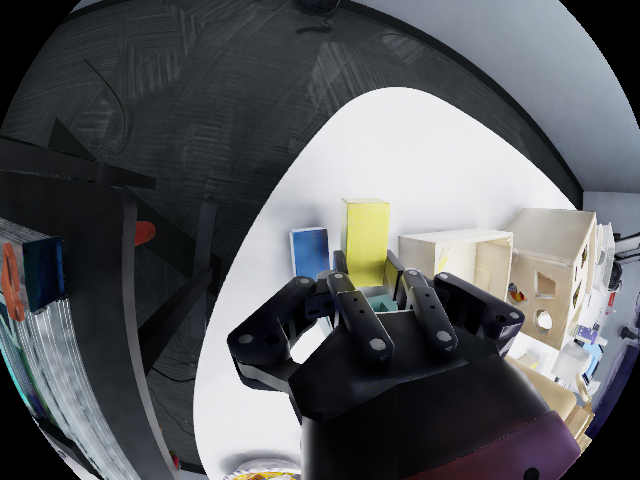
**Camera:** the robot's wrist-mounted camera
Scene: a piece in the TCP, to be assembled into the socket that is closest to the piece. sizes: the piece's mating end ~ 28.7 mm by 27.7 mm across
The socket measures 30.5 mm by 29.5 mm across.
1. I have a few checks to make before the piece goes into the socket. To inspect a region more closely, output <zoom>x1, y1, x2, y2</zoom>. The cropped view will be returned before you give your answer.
<zoom>270, 160, 500, 390</zoom>
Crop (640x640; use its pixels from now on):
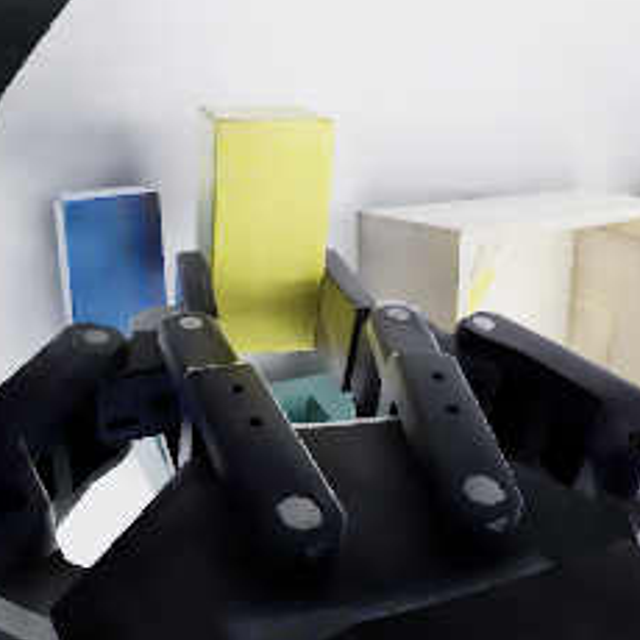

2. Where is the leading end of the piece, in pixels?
(251, 330)

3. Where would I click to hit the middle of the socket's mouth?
(287, 428)

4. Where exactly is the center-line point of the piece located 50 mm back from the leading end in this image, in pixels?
(260, 148)

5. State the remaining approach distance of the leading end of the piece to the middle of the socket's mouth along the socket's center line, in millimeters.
36 mm

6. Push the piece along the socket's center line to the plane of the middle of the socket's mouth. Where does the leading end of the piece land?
(243, 433)

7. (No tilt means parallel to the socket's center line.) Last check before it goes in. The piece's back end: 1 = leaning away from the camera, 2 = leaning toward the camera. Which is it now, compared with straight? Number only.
1

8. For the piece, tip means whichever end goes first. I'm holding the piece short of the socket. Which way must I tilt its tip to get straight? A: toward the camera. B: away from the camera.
B

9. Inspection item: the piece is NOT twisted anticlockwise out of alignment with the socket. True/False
True

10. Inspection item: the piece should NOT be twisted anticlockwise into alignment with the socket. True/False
False

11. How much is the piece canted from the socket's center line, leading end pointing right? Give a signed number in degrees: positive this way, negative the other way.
0

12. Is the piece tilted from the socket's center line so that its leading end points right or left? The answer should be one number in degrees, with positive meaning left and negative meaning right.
0

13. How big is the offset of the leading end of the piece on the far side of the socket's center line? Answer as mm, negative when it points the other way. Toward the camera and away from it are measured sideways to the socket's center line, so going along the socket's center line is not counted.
-4

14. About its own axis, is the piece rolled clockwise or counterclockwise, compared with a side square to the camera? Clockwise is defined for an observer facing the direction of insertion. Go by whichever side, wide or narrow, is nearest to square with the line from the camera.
Counterclockwise
